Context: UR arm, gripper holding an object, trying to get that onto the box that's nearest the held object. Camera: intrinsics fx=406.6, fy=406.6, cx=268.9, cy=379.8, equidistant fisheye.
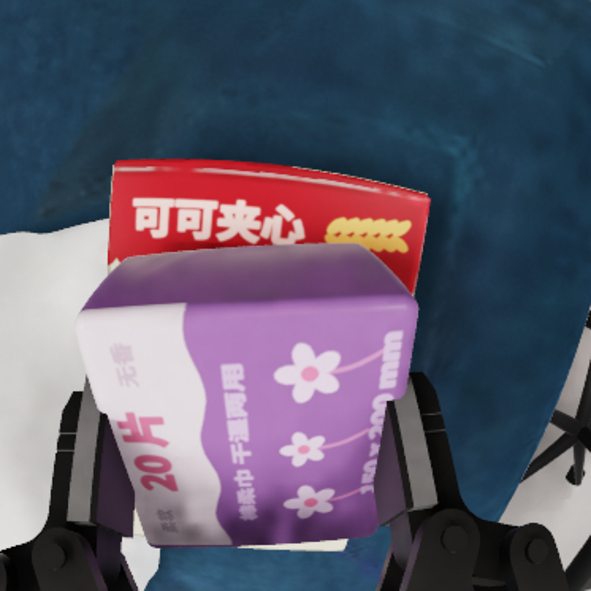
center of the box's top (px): (250, 400)
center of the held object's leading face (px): (247, 364)
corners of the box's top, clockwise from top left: (109, 159), (437, 196), (345, 553), (126, 535)
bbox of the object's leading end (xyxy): [116, 242, 364, 457]
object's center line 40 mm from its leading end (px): (245, 454)
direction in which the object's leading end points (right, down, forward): [-0.03, -0.54, 0.84]
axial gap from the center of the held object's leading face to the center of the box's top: 6.1 mm
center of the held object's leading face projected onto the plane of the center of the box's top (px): (248, 357)

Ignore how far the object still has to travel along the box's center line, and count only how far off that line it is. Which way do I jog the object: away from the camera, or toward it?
away

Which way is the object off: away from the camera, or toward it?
toward

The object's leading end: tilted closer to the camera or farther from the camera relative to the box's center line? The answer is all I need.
closer

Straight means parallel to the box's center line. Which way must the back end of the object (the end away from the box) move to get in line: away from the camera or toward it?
Toward it

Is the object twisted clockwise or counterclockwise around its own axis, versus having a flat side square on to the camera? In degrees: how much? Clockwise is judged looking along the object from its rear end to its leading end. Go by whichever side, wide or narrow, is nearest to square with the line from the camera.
counterclockwise, 5°

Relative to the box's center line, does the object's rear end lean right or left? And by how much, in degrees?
right, 2°

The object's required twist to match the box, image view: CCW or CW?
CW

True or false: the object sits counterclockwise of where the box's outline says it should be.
True.
